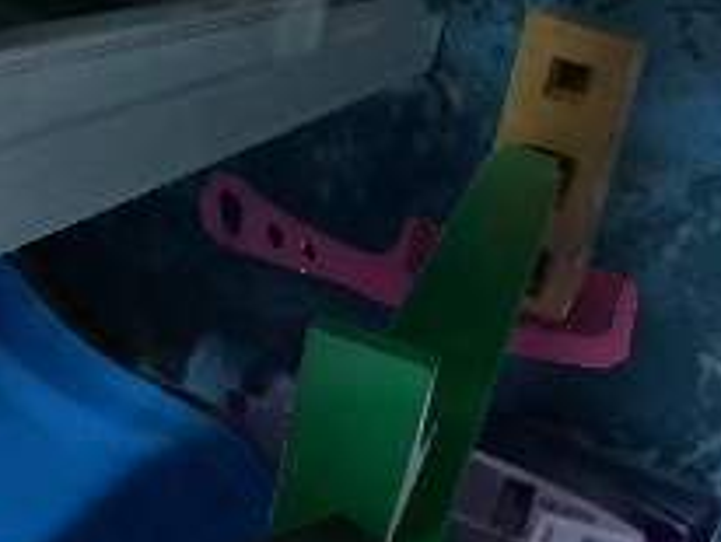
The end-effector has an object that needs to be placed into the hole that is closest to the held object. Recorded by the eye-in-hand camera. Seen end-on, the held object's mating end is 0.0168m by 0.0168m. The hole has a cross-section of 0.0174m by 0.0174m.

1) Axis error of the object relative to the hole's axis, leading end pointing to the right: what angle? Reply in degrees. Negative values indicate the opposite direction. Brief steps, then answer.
Leading end at (524, 174)
50 mm back along its center line: (496, 239)
If it were straight, that would be at (468, 226)
The difference has a component of 27.0 px to the right
At about 3.92 px/mm, that's 27.0 / 3.92 = 6.9 mm
Its tail end leans asin(6.9 / 50) = 8° that way, so its leading end points to the left
=> -8
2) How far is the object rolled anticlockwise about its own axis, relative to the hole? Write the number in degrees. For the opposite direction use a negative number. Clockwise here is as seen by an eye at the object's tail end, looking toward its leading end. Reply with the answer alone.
-3
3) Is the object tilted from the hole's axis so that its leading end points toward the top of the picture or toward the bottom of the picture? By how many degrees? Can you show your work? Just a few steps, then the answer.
Leading end at (524, 174)
50 mm back along its center line: (496, 239)
If it were straight, that would be at (468, 226)
The difference has a component of 11.5 px toward the bottom of the picture
At about 3.88 px/mm, that's 11.5 / 3.88 = 3.0 mm
Its tail end leans asin(3.0 / 50) = 3° that way, so its leading end points toward the top of the picture
=> 3° up
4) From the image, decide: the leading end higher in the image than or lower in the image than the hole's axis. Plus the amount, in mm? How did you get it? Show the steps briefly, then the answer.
Leading end at (524, 174), hole at (542, 177)
Gap along the axis ≈ 5.4 mm
Pushed straight in, it lands at (529, 170)
Its miss has a component of 6.2 px toward the top of the picture
Scale that way ≈ 3.27 px/mm
Offset = 6.2 / 3.27 = 1.9 mm
=> 1.9 mm higher
